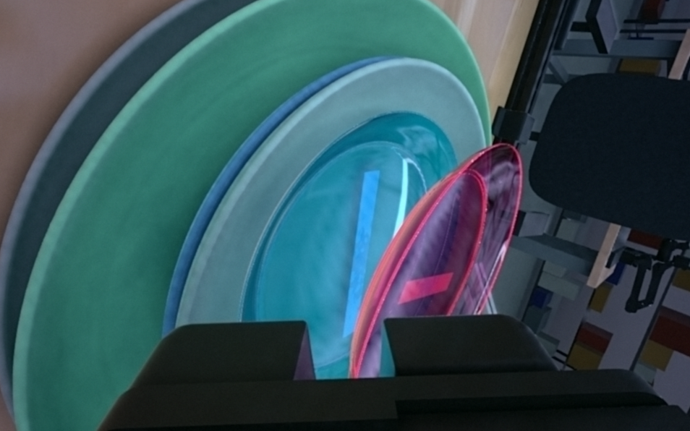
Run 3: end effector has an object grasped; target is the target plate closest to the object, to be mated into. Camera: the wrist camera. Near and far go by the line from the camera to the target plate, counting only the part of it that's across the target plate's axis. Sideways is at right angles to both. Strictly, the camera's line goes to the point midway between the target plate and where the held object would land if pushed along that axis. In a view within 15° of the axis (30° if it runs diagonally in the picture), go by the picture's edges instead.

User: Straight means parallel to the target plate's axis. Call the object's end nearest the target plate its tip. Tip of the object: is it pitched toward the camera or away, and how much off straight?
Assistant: Toward, 5°

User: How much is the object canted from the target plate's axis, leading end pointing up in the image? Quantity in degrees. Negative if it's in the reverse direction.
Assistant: 0

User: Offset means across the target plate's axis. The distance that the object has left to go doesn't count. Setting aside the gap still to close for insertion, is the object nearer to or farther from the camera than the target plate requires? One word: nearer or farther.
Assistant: farther

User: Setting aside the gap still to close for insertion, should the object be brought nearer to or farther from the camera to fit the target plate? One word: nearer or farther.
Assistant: nearer

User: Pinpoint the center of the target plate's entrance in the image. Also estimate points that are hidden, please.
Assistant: [387, 280]

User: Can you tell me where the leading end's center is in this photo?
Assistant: [428, 283]

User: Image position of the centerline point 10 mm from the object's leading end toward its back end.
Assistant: [445, 292]

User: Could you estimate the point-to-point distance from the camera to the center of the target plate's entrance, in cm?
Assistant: 17.9 cm

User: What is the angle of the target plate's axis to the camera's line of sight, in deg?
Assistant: 61°

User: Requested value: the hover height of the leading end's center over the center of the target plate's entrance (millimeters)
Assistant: 7.6 mm

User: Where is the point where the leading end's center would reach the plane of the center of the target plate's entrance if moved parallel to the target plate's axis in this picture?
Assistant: [416, 277]

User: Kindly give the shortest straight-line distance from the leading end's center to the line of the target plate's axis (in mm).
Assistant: 28.7 mm
